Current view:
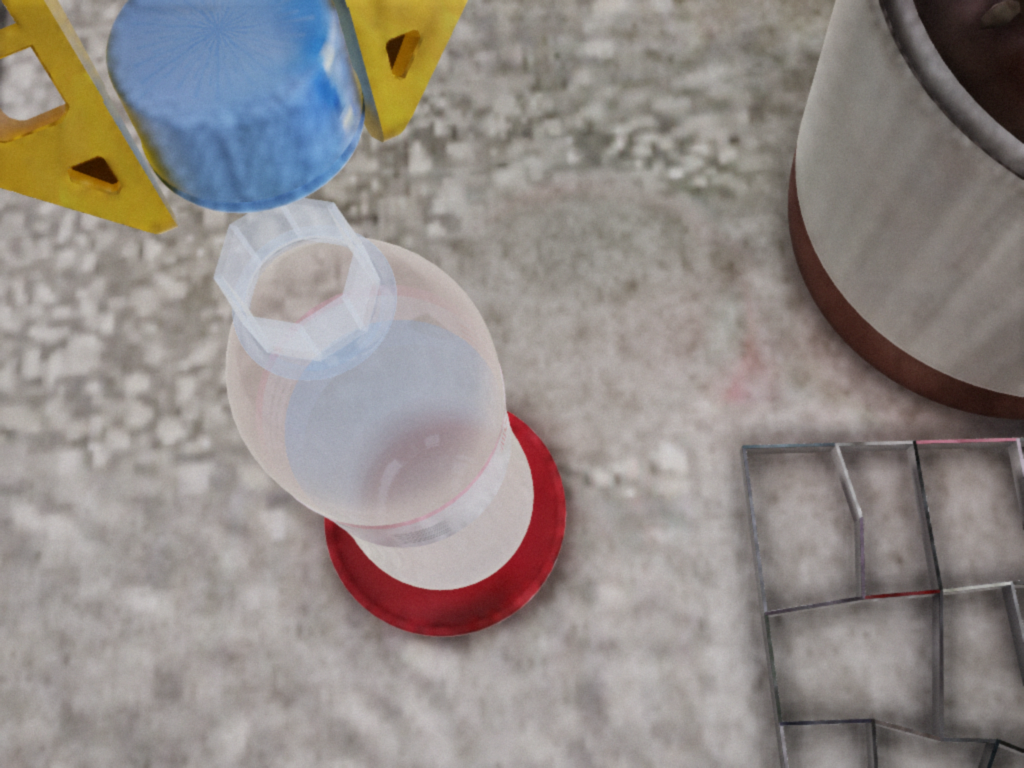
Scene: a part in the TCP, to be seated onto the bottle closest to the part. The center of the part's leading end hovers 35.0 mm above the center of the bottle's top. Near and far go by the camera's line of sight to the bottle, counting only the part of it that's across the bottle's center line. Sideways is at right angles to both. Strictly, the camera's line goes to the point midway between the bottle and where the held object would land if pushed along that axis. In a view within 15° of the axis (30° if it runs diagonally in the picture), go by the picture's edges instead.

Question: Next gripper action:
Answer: Swing the part's rear end 5.6 deg left and 7.5 deg towards the camera, pivoting on its leading end. Shift the part 6.7 mm left and 2.5 mm towards the camera. Then guide it straight on.
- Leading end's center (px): (256, 125)
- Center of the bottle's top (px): (288, 260)
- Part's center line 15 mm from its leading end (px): (227, 51)
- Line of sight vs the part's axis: 43.2 deg
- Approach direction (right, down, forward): [0.07, 0.31, 0.95]
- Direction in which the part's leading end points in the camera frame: [0.06, 0.46, 0.89]
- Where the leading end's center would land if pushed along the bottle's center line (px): (315, 230)
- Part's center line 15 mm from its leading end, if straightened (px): (223, 66)
